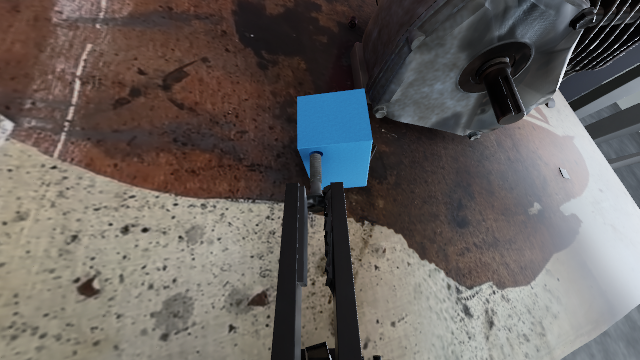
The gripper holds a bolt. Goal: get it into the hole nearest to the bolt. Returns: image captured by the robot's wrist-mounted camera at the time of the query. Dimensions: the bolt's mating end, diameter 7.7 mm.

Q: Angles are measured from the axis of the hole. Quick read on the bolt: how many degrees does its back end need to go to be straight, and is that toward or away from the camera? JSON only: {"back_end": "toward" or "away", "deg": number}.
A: {"back_end": "away", "deg": 4}
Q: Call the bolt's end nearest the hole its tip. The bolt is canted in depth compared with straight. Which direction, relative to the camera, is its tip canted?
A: Away from the camera
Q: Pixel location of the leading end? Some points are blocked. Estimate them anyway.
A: (315, 156)
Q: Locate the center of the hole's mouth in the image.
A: (316, 154)
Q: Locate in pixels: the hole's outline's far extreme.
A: (316, 158)
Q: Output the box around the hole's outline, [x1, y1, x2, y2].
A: [308, 150, 323, 158]
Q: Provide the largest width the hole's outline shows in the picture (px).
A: 15
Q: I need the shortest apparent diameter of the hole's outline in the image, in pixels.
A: 7
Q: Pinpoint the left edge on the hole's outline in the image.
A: (308, 154)
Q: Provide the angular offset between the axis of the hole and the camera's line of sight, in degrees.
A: 60
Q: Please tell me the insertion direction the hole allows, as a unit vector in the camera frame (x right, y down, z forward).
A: [-0.04, -0.91, 0.41]
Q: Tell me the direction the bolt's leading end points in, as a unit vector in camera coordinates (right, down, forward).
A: [-0.02, -0.88, 0.47]
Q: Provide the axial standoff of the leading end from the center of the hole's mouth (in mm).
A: 2
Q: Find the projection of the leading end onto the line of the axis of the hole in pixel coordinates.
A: (316, 157)
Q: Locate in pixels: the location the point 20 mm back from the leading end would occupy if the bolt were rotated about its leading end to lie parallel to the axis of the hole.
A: (316, 184)
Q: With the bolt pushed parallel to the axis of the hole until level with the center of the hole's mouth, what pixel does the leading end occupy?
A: (315, 154)
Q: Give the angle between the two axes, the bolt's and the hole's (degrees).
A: 4
